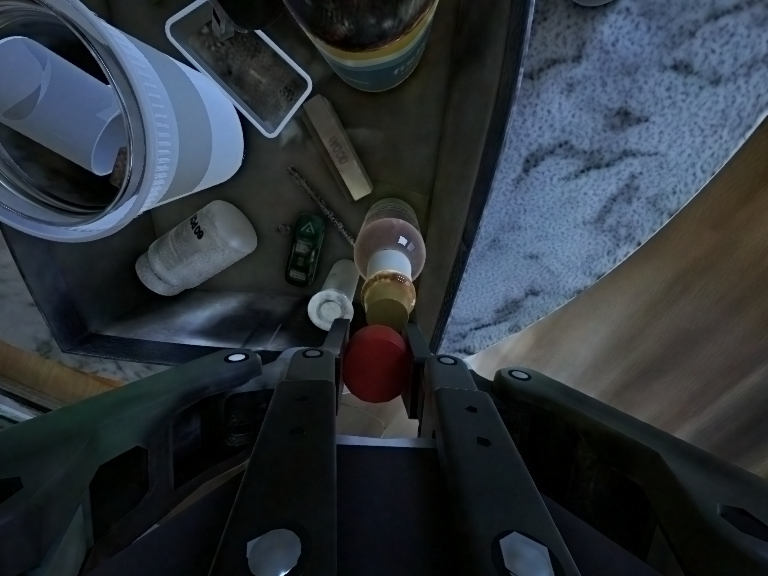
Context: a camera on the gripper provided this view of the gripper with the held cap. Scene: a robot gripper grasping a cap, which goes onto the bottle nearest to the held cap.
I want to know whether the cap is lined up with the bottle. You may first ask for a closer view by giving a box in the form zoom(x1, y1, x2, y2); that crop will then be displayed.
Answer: zoom(310, 280, 450, 420)
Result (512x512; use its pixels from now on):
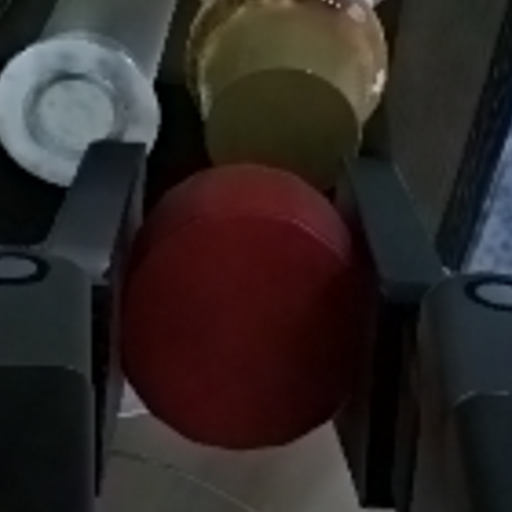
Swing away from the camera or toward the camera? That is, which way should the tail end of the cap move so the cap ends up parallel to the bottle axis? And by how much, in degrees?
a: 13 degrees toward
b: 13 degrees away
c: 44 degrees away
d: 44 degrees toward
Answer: b
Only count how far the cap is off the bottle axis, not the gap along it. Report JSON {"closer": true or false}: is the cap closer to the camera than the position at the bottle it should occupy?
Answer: {"closer": false}
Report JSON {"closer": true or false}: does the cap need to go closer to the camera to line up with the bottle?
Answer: {"closer": true}
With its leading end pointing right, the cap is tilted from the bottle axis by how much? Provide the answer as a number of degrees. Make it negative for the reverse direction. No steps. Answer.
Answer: -3
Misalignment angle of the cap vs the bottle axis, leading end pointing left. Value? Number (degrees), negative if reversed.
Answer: 3
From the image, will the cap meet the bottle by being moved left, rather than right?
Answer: No
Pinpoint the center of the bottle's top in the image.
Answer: (281, 136)
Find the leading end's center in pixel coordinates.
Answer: (243, 271)
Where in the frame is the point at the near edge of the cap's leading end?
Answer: (249, 162)
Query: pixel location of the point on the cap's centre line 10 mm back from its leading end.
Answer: (244, 313)
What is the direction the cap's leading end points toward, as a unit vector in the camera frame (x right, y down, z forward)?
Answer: [-0.03, -0.20, 0.98]
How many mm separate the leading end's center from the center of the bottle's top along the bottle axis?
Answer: 17.1 mm
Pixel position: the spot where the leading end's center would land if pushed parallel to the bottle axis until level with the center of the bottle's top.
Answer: (251, 184)
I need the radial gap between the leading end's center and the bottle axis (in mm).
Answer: 7.4 mm
